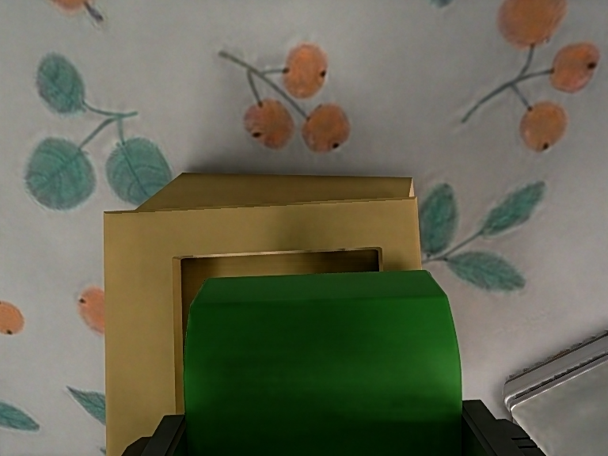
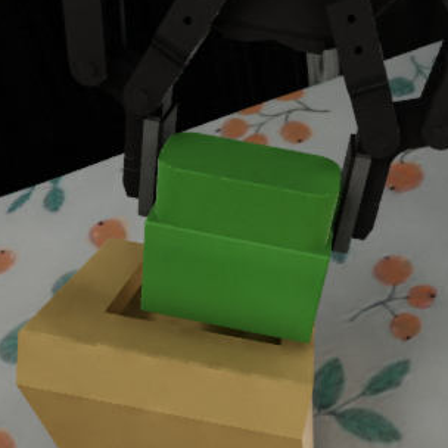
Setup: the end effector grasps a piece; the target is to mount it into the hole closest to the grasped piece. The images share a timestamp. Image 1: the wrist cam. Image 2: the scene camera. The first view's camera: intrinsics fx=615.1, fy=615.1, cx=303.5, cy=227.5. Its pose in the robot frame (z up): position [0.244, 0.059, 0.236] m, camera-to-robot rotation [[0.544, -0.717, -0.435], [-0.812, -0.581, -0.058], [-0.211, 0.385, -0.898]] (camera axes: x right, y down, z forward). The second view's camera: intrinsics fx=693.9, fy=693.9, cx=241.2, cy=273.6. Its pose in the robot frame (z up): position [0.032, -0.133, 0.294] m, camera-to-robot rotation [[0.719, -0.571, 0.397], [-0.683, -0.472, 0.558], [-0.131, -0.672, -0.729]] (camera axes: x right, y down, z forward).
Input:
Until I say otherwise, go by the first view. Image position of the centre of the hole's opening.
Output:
(281, 359)

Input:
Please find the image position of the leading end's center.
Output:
(320, 379)

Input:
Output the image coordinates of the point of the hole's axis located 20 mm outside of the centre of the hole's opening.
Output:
(276, 367)

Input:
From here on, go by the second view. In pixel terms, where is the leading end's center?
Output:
(238, 276)

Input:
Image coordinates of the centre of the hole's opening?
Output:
(206, 295)

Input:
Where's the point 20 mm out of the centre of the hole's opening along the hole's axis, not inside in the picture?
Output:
(213, 249)

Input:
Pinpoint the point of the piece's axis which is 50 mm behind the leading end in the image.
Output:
(255, 164)

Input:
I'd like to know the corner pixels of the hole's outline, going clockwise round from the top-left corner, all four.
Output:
(146, 255), (289, 281), (281, 345), (104, 312)

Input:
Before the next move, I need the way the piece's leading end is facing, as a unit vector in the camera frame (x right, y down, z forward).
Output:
[-0.12, 0.79, 0.60]

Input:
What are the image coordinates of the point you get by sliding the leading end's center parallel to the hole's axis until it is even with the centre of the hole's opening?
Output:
(233, 305)

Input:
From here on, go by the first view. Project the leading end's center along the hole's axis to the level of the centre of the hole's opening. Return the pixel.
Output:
(320, 373)

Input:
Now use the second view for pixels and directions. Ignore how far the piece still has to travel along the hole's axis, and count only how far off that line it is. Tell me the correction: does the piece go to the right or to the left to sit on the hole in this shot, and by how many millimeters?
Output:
To the left, 11 millimeters

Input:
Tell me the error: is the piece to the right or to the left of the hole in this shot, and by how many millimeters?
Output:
To the right, 11 millimeters

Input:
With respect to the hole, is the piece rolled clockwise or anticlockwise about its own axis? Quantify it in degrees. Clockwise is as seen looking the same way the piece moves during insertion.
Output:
clockwise, 1 degree

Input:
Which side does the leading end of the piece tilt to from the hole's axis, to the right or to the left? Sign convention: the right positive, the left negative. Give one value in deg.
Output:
+1

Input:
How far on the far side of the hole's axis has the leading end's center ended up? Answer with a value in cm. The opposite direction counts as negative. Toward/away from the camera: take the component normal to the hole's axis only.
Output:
-0.6

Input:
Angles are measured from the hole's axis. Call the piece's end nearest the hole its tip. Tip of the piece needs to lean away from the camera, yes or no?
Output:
No

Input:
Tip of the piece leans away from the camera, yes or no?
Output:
Yes
